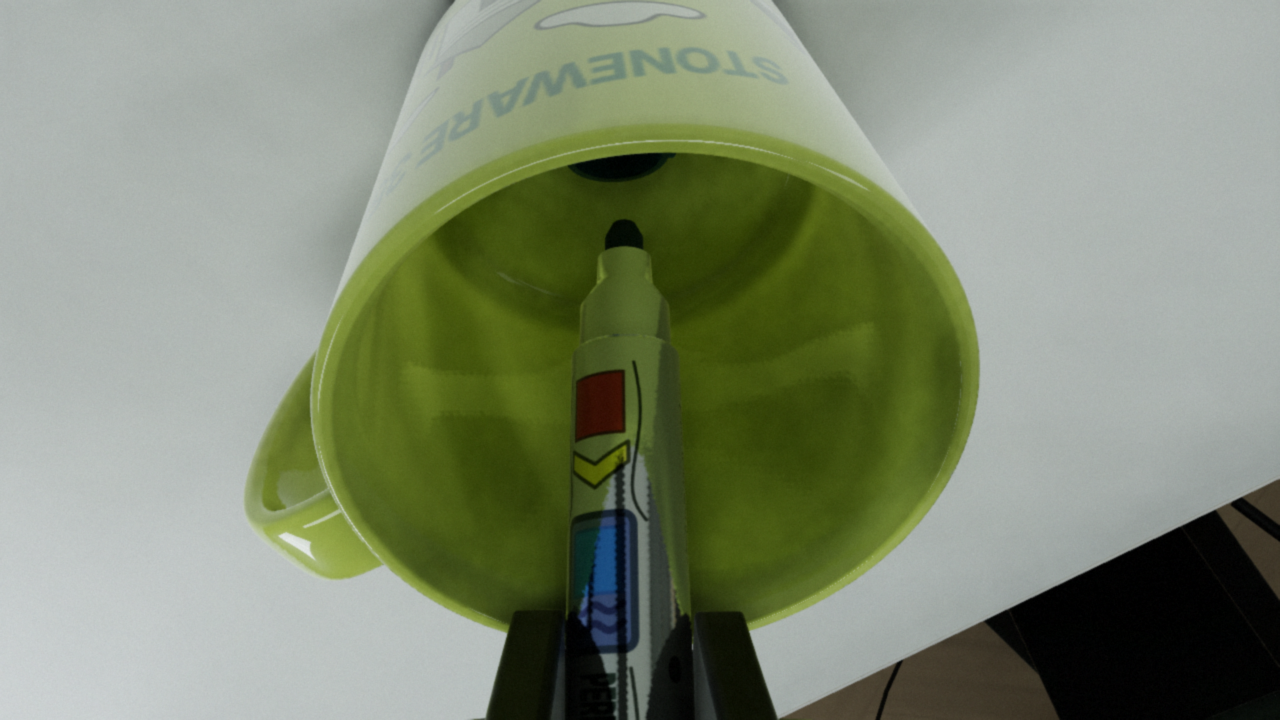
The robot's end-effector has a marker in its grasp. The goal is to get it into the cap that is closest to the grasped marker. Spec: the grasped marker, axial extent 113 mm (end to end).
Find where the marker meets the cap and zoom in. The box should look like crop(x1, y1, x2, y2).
crop(360, 90, 710, 440)
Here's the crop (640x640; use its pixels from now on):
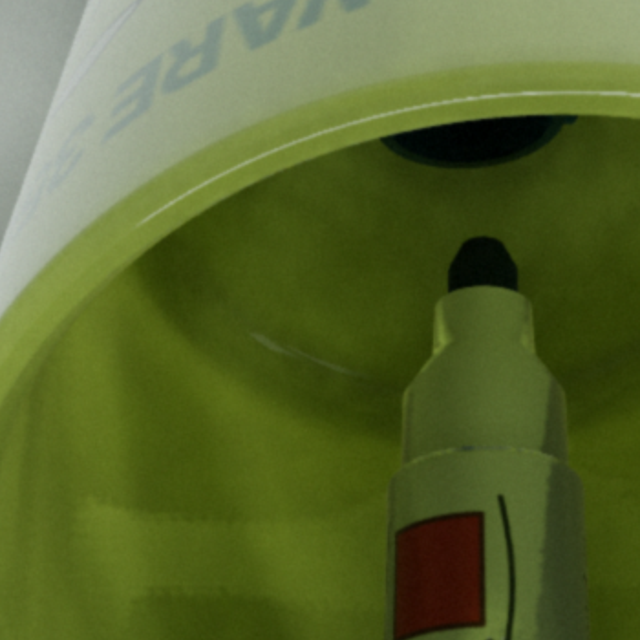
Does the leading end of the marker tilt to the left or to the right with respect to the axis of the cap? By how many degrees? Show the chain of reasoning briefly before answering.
Leading end at x=482, y=240
30 mm back along its center line: x=486, y=543
If it were straight, that would be at x=507, y=549
The difference has a component of 20.9 px to the left
At about 11.59 px/mm, that's 20.9 / 11.59 = 1.8 mm
Its tail end leans asin(1.8 / 30) = 3° that way, so its leading end points to the right
Final answer: 3° right
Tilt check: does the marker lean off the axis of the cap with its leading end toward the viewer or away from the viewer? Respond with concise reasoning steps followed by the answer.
If it were straight, the marker would be seen about 63° from end-on
It's seen about 59° from end-on
Its tail end leans 63 - 59 = 4° toward the viewer, so its leading end points away from the viewer
Final answer: away
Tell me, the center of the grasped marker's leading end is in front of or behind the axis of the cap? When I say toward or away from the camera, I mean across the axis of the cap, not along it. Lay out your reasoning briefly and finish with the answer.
Leading end at x=482, y=240, cap at x=470, y=120
Gap along the axis ≈ 10.6 mm
Pushed straight in, it lands at x=474, y=139
Its miss has a component of 18.8 px away from the viewer
Scale that way ≈ 5.58 px/mm
Offset = 18.8 / 5.58 = 3.4 mm
Final answer: behind
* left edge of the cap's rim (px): x=388, y=127
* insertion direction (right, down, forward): [-0.08, -0.94, 0.33]
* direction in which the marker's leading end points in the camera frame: [-0.02, -0.92, 0.39]
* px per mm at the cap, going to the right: 10.8
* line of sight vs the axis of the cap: 59°
